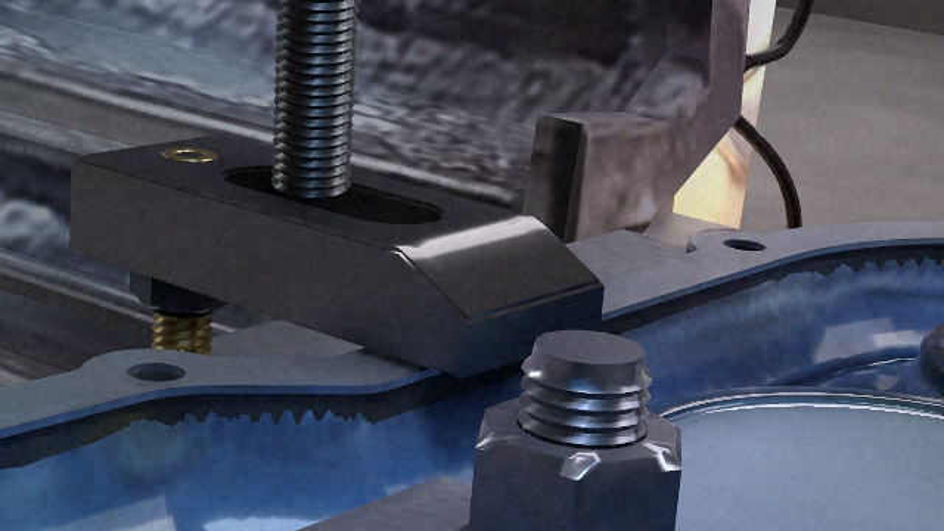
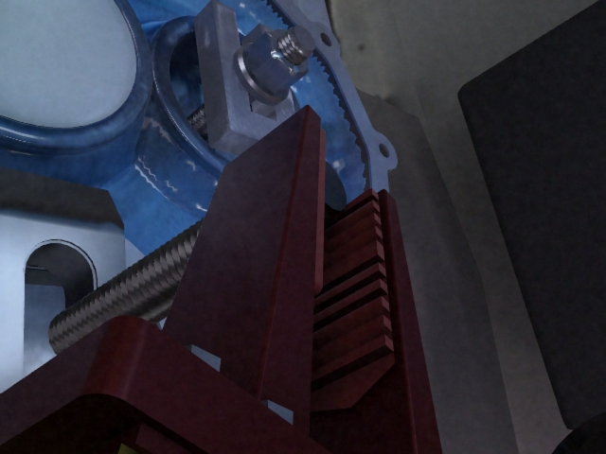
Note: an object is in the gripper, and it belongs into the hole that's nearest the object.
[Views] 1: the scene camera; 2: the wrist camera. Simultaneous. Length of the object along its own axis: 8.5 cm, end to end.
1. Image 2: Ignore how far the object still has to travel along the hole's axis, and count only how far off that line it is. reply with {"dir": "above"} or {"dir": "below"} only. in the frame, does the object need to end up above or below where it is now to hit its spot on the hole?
{"dir": "above"}

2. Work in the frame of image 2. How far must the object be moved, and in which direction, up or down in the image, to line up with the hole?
2 mm up

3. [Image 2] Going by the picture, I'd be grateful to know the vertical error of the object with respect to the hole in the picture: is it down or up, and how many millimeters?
Down, 2 mm

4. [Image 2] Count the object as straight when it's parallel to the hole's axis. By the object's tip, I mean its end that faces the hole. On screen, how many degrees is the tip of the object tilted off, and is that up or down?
7°, down

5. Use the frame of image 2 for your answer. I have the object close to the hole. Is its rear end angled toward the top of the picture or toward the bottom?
Top

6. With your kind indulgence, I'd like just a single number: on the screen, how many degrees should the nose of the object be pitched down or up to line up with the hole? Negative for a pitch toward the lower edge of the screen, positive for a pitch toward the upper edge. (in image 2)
+7°

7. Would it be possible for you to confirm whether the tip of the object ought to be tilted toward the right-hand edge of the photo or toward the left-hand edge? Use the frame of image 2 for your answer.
It ought to be tilted toward the right-hand edge.

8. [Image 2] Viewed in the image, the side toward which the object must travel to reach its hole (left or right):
Left

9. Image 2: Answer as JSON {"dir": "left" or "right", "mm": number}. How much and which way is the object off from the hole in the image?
{"dir": "right", "mm": 3}
